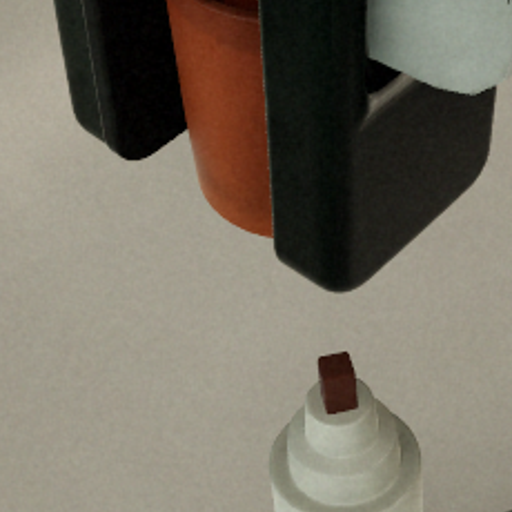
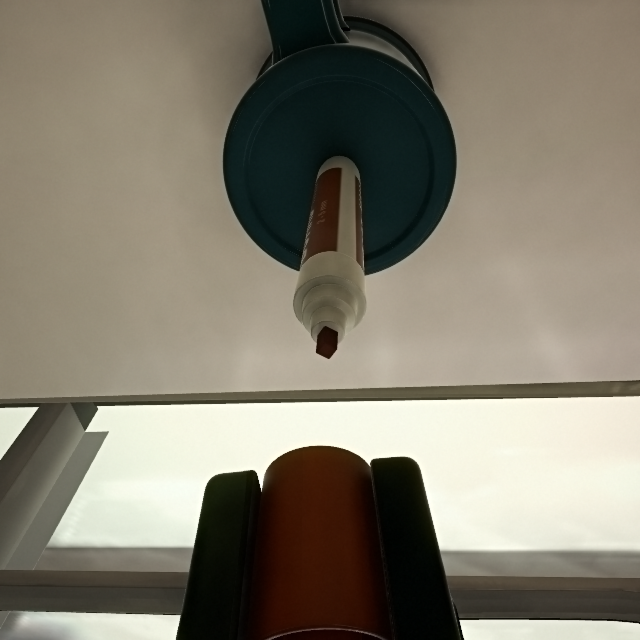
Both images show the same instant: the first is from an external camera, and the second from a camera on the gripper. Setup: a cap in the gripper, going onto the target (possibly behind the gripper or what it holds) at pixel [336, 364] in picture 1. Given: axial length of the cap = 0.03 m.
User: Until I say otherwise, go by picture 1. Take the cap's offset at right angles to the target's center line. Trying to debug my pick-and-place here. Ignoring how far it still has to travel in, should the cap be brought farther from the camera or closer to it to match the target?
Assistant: Farther
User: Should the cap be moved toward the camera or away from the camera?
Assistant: away from the camera
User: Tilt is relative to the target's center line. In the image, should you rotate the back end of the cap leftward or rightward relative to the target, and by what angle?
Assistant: Leftward, 2°
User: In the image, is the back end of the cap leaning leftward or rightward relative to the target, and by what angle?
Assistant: Rightward, 2°
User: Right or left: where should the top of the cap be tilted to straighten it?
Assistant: left
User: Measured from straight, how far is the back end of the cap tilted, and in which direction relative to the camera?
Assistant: 4°, toward the camera
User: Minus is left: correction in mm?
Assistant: 2.0 mm
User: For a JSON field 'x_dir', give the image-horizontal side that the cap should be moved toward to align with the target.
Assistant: right
